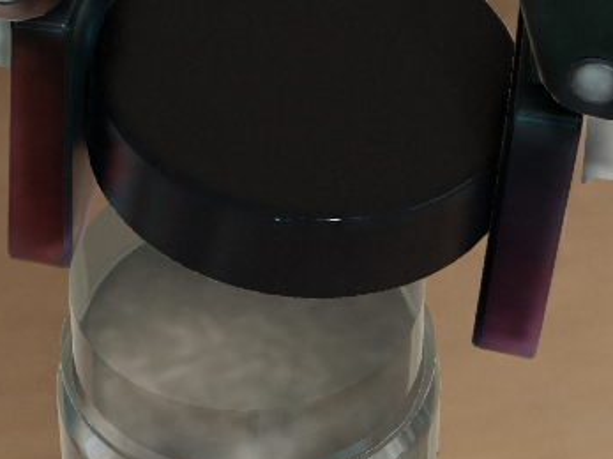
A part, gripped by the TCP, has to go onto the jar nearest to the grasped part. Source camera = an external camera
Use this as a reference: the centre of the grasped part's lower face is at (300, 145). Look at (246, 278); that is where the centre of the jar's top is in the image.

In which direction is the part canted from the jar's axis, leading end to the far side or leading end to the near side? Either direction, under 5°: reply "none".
none

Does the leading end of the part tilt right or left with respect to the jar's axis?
Left

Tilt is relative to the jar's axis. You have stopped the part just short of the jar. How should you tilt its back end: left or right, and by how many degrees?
Left, 5.3°

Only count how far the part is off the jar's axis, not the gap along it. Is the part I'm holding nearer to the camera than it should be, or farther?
It's farther than it should be.

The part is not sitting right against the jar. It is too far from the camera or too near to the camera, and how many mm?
Too far from the camera, by 12.9 mm.

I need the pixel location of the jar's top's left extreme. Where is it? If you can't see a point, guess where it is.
(67, 280)

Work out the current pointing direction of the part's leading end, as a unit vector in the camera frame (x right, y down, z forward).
[-0.08, 0.62, 0.78]

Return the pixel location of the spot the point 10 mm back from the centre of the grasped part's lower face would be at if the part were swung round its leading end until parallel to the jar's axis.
(300, 71)

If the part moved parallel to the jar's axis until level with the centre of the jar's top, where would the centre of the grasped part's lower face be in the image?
(300, 187)
